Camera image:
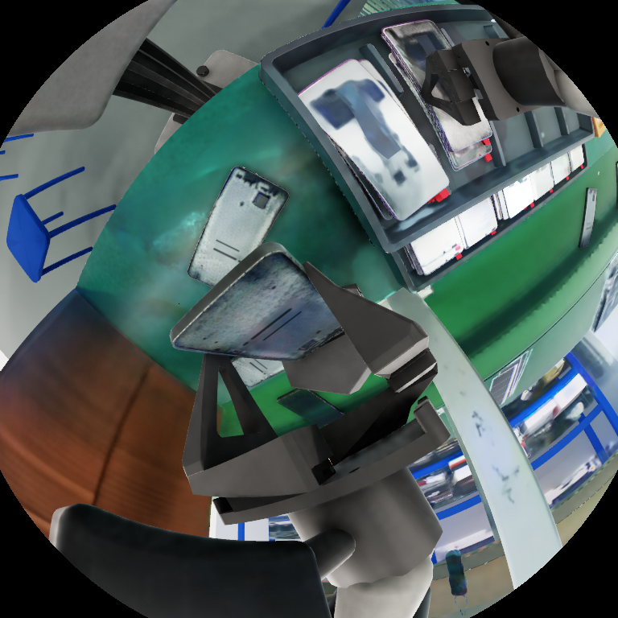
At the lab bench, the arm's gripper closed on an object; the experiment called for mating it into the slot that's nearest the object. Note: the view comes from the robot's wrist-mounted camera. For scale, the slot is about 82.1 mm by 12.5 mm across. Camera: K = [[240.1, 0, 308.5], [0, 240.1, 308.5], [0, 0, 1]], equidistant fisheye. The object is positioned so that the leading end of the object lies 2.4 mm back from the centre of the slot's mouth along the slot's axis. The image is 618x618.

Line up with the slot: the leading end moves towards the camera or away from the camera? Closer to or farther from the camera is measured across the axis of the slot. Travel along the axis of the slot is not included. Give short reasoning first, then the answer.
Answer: Leading end at (324, 339), slot at (323, 339)
Gap along the axis ≈ 2.4 mm
Pushed straight in, it lands at (324, 339)
Its miss has a component of 1.6 px towards the camera
Scale that way ≈ 0.89 px/mm
Offset = 1.6 / 0.89 = 1.8 mm
=> away
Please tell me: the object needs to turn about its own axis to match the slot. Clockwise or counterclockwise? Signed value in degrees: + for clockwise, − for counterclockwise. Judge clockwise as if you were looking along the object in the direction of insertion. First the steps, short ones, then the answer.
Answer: Across its leading end, its midline runs from (298, 357) to (351, 319)
Matched to the slot, that would run from (296, 353) to (353, 323)
So it's rolled about 8° counterclockwise
=> +8
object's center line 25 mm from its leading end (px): (315, 336)
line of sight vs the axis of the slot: 21°
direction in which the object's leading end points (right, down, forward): [0.37, 0.23, 0.90]
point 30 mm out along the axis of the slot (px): (312, 335)
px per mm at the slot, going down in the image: 0.9
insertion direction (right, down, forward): [0.39, 0.23, 0.89]
